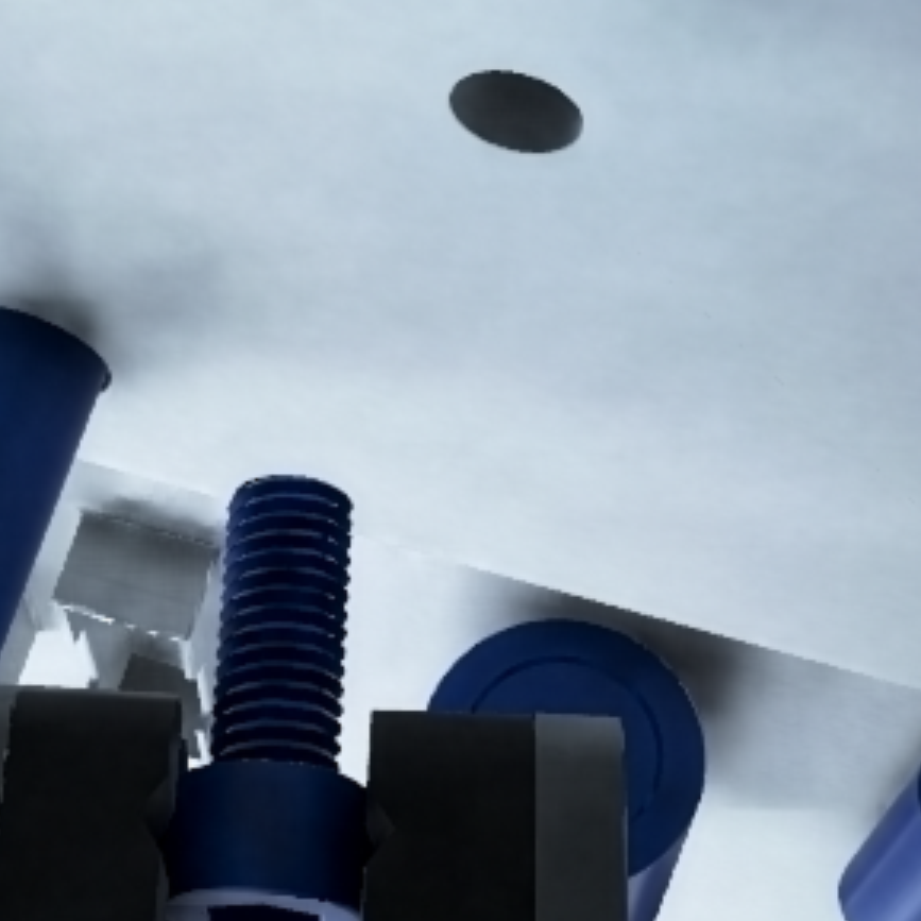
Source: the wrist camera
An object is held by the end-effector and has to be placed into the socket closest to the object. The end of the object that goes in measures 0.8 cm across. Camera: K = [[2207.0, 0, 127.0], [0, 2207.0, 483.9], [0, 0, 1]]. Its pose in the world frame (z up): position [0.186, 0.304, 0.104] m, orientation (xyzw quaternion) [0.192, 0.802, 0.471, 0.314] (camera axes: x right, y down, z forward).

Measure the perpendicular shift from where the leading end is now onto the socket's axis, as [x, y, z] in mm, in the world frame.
[-8.2, 0.0, 0.0]
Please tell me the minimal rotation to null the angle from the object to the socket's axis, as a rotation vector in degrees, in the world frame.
[5, 14, 0]
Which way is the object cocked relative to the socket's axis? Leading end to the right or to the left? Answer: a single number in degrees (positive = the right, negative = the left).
-13
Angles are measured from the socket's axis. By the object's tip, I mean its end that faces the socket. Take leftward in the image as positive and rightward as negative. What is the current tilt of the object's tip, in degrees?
13°
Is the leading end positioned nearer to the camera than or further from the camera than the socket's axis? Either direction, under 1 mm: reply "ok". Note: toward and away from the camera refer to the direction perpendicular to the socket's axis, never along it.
Further
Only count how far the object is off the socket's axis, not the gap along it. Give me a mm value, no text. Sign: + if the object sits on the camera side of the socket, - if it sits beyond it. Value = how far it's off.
-5.4
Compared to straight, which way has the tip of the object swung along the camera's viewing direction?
Away from the camera
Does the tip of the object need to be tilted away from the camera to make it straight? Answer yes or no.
no
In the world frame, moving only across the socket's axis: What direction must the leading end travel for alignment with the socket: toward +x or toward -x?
-x
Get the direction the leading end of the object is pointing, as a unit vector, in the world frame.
[0.24, -0.08, -0.97]
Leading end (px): [290, 499]
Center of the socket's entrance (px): [515, 113]
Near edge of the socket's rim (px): [528, 77]
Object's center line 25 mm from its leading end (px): [267, 869]
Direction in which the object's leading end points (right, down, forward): [0.09, -0.88, 0.46]
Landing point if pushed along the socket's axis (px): [415, 128]
